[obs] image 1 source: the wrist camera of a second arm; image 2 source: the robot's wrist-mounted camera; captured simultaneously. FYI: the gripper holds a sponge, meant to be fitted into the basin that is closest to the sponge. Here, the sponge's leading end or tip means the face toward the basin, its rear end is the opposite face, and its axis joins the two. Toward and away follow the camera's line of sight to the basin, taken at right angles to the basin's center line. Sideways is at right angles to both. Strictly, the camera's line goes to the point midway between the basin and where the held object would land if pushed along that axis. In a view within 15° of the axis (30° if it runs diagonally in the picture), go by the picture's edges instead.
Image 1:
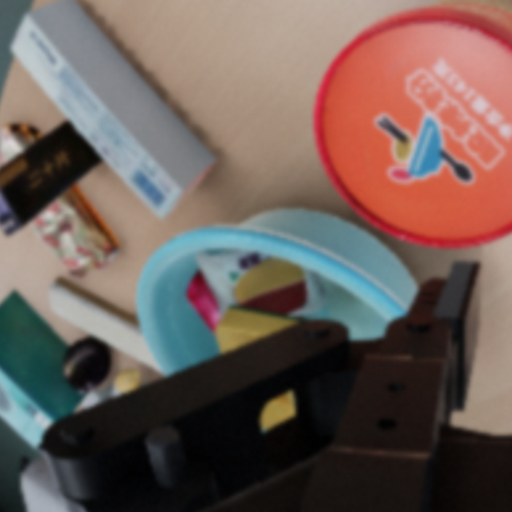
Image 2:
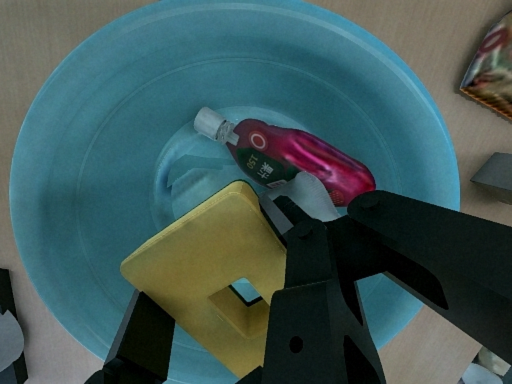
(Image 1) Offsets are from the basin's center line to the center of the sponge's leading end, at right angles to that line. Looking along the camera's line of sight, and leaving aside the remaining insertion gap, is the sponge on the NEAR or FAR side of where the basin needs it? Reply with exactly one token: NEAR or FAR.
NEAR
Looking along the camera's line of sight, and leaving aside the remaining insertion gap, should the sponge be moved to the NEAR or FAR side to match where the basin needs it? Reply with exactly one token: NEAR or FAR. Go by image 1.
FAR
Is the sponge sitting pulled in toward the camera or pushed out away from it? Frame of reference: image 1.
Pulled in toward the camera, 11 mm.
